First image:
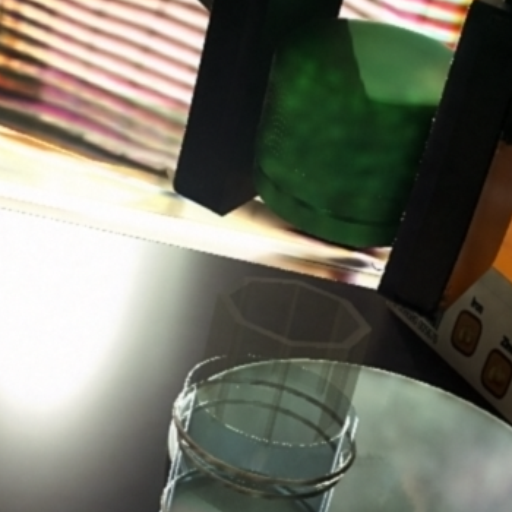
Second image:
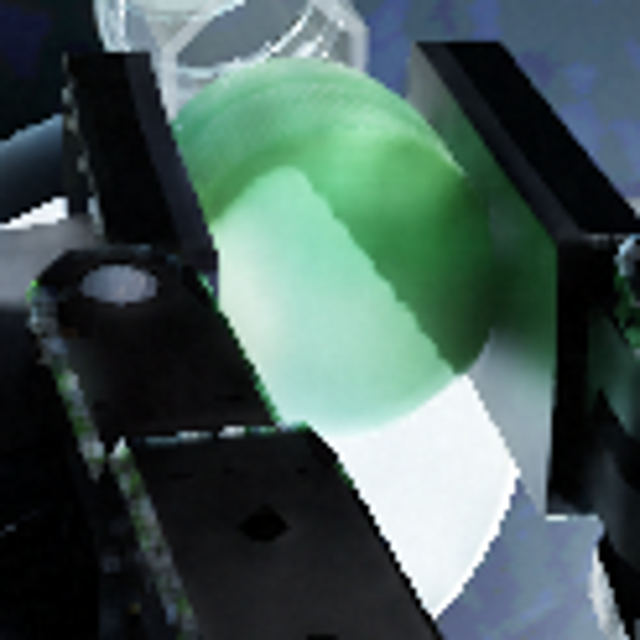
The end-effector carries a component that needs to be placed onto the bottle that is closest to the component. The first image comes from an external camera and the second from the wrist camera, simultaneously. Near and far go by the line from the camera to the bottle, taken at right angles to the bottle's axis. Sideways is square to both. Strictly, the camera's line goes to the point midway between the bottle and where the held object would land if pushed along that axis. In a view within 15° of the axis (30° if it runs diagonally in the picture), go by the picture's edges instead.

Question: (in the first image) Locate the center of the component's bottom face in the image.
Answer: (348, 190)
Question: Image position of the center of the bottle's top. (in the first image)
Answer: (294, 310)
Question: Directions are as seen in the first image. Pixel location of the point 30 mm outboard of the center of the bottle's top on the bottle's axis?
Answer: (350, 96)
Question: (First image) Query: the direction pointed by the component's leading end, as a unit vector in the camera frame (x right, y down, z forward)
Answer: [-0.16, 0.84, 0.53]
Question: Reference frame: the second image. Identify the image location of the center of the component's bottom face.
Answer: (290, 199)
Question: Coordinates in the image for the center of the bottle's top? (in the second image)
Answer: (264, 77)
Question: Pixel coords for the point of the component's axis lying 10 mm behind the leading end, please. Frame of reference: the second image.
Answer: (316, 245)
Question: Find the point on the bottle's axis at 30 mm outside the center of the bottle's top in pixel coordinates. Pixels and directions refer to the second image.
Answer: (363, 268)
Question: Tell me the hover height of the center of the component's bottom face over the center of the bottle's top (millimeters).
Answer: 18.0
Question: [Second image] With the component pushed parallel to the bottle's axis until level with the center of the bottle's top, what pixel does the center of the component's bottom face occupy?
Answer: (237, 91)
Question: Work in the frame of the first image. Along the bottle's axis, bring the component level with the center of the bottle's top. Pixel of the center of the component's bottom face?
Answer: (315, 315)
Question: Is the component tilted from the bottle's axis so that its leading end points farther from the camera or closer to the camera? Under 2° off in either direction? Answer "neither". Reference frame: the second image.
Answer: farther
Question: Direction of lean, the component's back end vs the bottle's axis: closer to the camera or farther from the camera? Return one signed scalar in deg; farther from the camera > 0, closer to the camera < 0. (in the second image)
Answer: -13
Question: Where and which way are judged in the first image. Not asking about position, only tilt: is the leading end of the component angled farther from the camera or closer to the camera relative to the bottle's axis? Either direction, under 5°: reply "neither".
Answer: farther
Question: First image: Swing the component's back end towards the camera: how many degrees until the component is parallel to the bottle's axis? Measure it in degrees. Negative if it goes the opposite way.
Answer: -13
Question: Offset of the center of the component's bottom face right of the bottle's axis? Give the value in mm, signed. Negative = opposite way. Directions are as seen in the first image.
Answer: 2.8
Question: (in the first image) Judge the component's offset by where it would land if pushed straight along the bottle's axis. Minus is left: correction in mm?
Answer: -2.8 mm
